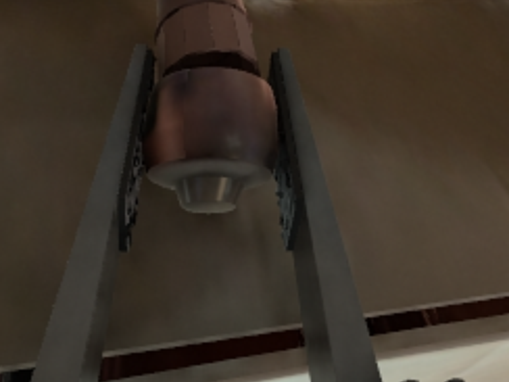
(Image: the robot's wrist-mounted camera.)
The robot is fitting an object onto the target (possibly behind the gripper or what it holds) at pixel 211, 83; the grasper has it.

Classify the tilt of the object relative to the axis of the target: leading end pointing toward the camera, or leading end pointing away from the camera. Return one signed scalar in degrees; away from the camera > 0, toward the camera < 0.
-12
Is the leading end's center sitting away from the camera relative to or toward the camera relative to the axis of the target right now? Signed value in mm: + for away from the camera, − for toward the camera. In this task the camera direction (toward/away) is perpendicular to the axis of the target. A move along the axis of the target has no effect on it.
-2.3
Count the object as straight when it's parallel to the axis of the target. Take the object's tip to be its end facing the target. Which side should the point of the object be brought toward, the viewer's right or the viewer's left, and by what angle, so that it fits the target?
The viewer's left, 10°
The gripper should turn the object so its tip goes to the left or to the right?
So the tip goes to the left.
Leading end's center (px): (212, 94)
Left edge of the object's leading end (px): (151, 95)
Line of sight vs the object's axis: 68 degrees
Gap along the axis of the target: 5.9 mm
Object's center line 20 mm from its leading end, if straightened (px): (221, 156)
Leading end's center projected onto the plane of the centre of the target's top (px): (210, 78)
